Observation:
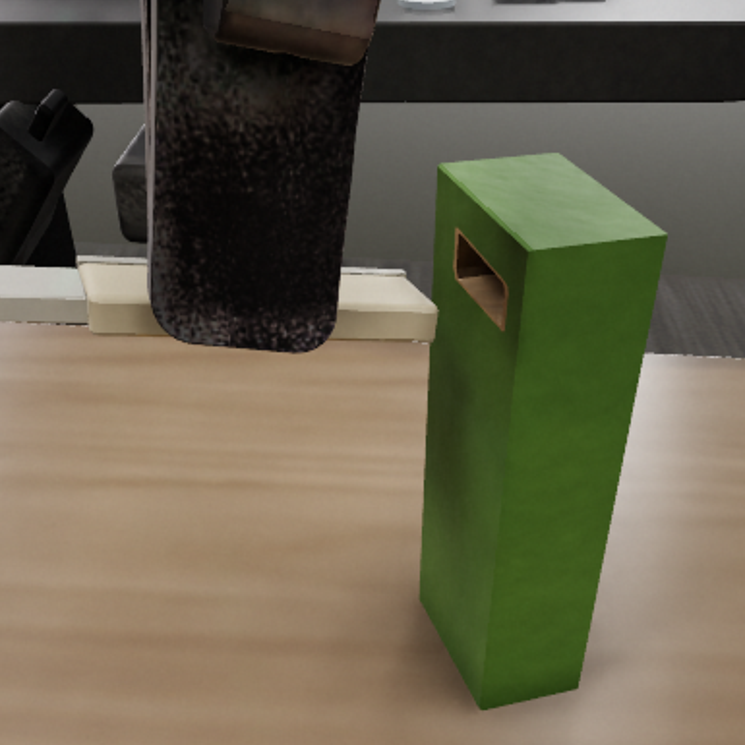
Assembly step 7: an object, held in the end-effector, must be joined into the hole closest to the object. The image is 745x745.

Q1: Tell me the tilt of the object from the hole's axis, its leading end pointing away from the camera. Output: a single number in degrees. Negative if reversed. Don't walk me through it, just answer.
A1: 3
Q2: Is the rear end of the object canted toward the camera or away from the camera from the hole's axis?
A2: Toward
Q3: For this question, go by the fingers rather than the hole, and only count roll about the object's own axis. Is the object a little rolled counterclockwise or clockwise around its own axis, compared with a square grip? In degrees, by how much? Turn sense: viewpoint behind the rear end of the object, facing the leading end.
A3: Counterclockwise, 1 deg
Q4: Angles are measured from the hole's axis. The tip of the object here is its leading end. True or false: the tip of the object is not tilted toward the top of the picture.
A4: True
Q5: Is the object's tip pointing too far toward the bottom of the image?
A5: Yes
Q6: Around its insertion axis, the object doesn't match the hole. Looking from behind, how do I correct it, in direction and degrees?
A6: Clockwise by 6°
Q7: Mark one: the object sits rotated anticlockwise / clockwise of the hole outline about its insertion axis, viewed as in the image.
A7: anticlockwise
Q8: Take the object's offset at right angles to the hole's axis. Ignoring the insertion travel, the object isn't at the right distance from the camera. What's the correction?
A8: Bring it closer to the camera.
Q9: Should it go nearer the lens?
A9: Yes
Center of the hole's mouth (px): (479, 278)
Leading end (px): (419, 305)
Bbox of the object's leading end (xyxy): [399, 271, 441, 340]
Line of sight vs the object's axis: 69 deg
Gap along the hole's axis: 6.8 mm
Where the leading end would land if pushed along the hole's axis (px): (466, 299)
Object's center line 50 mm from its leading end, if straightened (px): (37, 353)
